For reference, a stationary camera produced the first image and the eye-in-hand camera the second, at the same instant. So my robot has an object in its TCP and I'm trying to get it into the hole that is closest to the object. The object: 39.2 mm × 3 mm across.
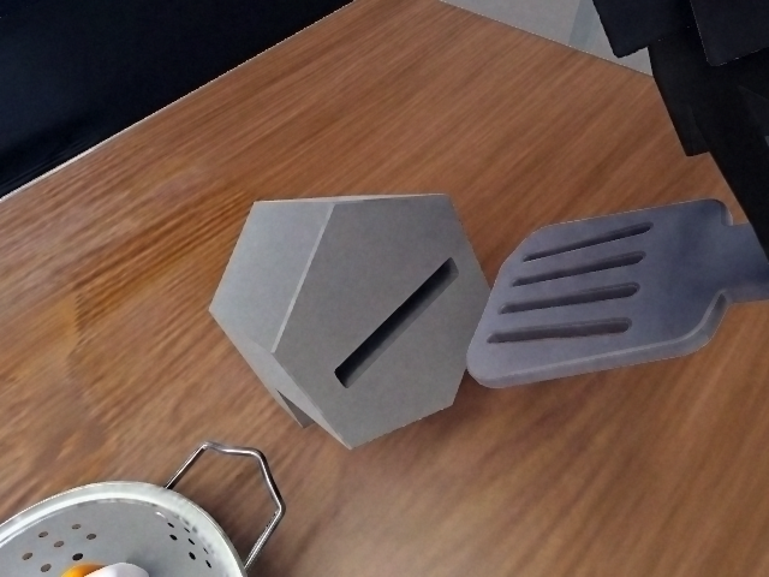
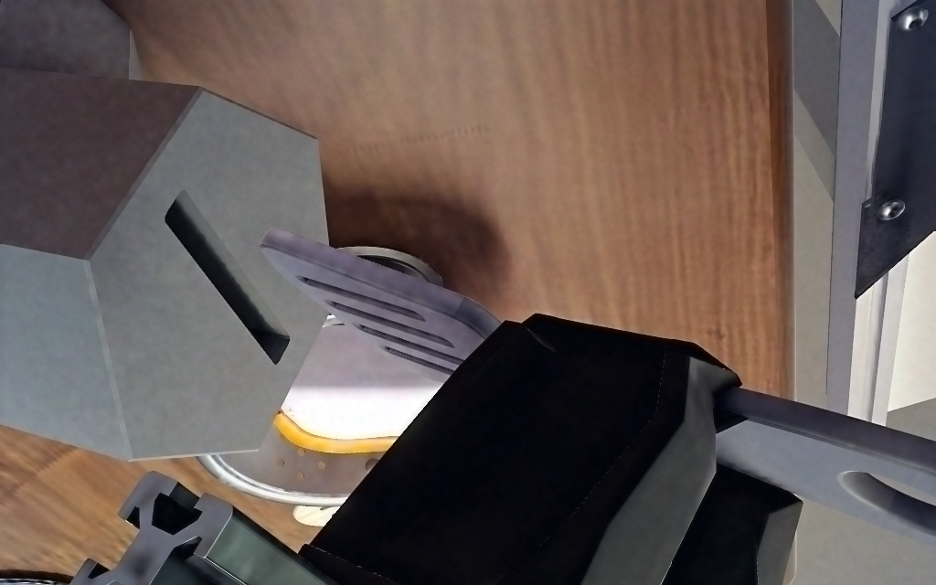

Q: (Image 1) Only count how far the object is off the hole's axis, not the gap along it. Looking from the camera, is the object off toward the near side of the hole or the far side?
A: Far side

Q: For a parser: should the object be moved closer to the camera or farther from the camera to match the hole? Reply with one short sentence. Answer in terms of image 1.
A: It should be moved closer to the camera.

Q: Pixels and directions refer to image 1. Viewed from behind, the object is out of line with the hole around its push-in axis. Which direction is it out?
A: Counterclockwise

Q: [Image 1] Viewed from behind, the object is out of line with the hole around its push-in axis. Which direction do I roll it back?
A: Clockwise

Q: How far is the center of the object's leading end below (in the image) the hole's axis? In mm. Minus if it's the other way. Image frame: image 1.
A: -8.3

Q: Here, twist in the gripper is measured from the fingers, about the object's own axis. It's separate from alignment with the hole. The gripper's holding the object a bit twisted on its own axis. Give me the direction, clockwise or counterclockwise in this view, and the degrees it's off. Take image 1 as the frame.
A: Counterclockwise, 6°
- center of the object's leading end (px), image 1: (488,304)
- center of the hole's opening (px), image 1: (402,318)
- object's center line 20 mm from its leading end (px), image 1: (581,289)
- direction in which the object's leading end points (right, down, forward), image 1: [-0.61, 0.16, 0.78]
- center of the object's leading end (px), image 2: (323,298)
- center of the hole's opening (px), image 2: (233,284)
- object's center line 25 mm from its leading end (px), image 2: (442,337)
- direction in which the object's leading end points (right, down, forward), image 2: [-0.72, -0.20, 0.66]
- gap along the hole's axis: 22.8 mm
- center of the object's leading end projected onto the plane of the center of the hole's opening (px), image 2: (202,275)
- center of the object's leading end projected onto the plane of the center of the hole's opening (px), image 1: (416,287)
